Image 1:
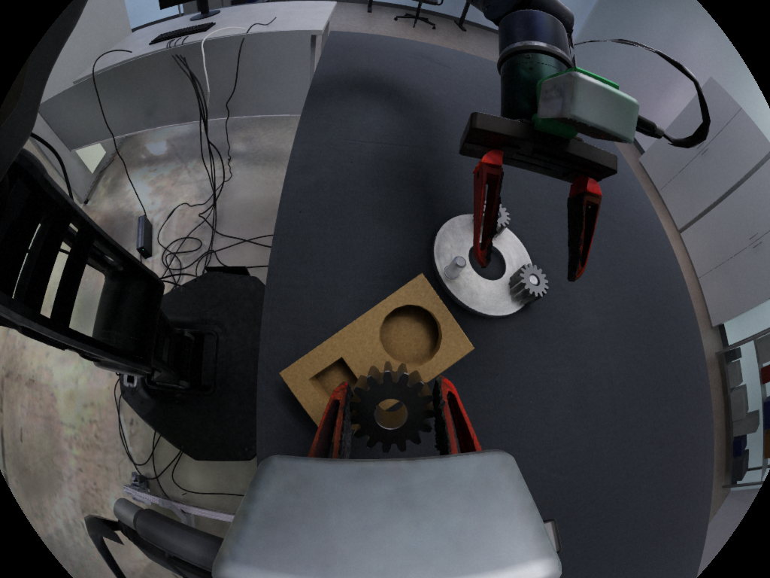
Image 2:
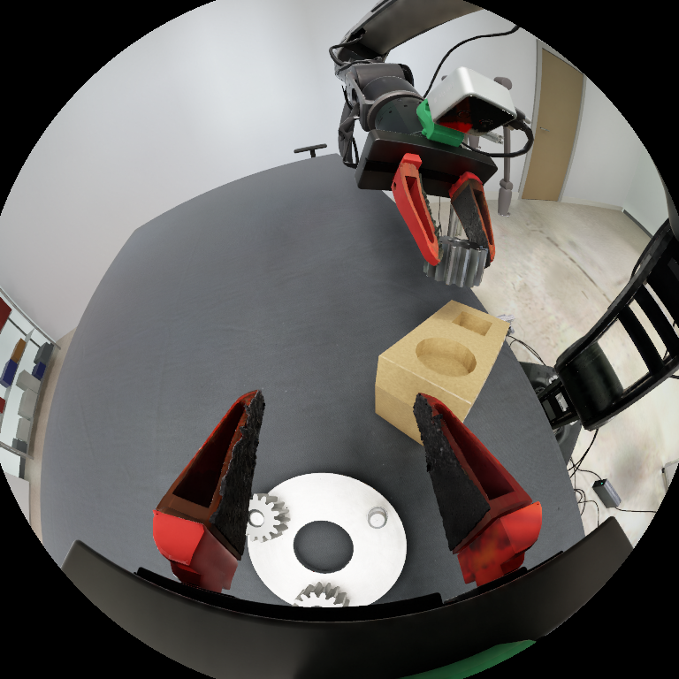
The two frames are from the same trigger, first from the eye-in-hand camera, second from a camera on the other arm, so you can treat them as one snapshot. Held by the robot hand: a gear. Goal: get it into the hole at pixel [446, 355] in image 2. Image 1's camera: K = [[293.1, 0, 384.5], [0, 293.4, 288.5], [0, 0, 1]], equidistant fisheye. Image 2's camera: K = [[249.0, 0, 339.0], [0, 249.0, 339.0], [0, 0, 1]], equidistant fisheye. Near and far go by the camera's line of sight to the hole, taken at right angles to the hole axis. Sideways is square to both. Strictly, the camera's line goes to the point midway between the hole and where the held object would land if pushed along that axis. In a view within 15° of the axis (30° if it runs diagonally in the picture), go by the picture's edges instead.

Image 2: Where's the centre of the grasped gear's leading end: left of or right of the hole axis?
Left

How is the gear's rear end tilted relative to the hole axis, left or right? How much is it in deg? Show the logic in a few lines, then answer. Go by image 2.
Leading end at (452, 276)
20 mm back along its center line: (457, 248)
If it were straight, that would be at (457, 248)
The difference has a component of 0.0 px right
At about 1.45 px/mm, that's 0.0 / 1.45 = 0.0 mm
Its rear end leans asin(0.0 / 20) = 0° that way
Answer: 0 degrees

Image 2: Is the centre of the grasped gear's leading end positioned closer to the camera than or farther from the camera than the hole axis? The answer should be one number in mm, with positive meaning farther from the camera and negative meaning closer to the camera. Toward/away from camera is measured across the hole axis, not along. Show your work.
Leading end at (452, 276), hole at (446, 355)
Gap along the axis ≈ 44.6 mm
Pushed straight in, it lands at (440, 330)
Its miss has a component of 22.3 px farther from the camera
Scale that way ≈ 0.71 px/mm
Offset = 22.3 / 0.71 = 31.4 mm
Answer: 31.4
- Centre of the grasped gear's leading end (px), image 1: (391, 398)
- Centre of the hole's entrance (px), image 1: (410, 336)
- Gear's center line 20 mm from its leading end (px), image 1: (390, 410)
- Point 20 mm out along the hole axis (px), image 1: (412, 339)
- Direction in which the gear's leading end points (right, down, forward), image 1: [0.02, 0.07, 1.00]
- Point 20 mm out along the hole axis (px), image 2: (453, 329)
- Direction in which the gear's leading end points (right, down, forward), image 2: [0.01, 0.82, 0.57]
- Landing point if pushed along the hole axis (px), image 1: (391, 378)

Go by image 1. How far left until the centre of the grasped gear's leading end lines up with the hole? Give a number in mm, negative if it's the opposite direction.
-13.0
